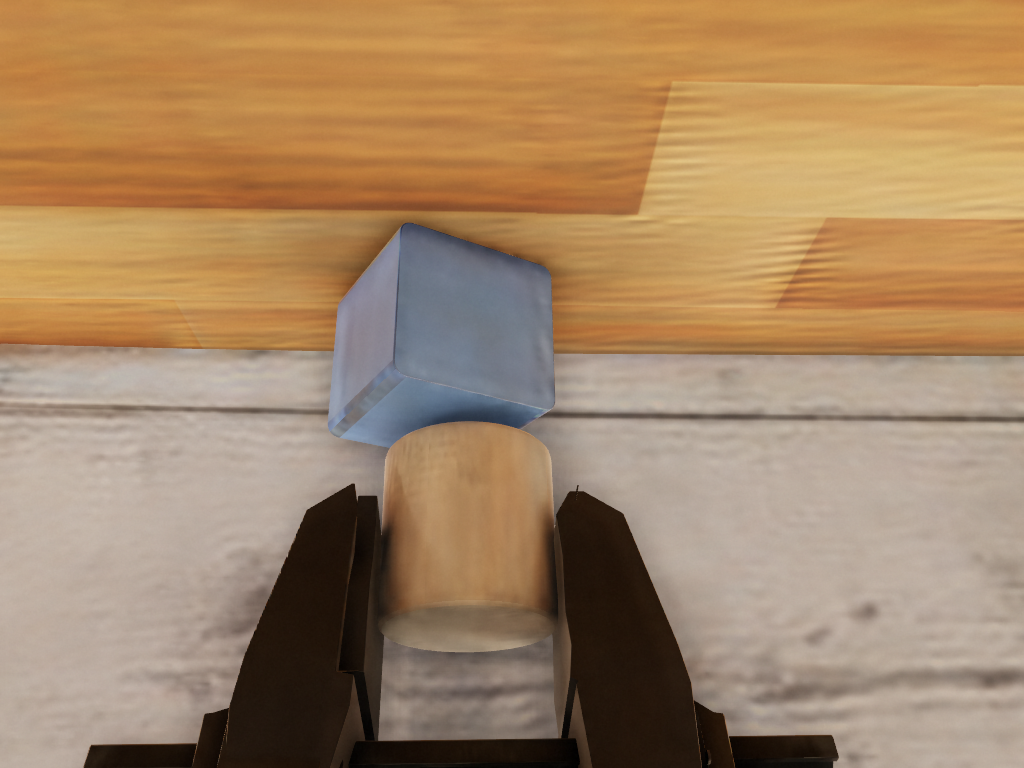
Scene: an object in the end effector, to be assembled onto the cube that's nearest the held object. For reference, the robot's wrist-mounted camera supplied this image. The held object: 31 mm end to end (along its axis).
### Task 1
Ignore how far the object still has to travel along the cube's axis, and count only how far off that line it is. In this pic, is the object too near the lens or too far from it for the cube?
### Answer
Too far

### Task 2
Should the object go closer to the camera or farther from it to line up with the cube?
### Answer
Closer

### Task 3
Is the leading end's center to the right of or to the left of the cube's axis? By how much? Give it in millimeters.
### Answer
5.4 mm right

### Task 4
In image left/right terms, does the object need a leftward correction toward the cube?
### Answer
Yes

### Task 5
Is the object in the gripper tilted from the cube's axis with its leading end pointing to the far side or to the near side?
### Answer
Far side

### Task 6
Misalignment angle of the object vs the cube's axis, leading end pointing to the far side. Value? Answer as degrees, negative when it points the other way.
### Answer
5
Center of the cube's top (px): (438, 424)
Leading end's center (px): (468, 456)
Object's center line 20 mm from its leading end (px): (468, 567)
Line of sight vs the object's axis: 64°
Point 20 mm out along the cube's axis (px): (434, 537)
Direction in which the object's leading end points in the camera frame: [-0.02, -0.86, 0.50]
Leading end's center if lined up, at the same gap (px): (437, 447)
